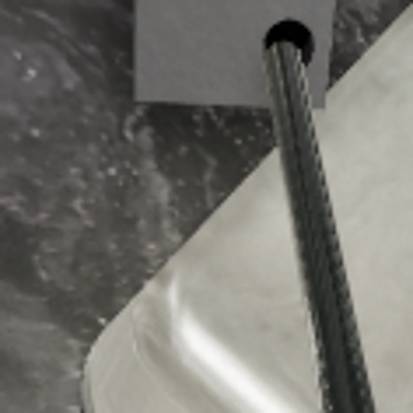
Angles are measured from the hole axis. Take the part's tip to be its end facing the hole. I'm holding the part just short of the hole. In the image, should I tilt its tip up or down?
Down

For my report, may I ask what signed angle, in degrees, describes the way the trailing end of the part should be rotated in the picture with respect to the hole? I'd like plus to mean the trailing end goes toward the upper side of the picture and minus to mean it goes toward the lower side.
+17°

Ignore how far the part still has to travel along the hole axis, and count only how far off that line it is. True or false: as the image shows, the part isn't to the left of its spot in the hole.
False

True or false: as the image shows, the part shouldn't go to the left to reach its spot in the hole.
True

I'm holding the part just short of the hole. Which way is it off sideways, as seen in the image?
Left.

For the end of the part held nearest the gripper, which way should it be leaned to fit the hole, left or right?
left

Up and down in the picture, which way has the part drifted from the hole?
Down

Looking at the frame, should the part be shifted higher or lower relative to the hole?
Higher
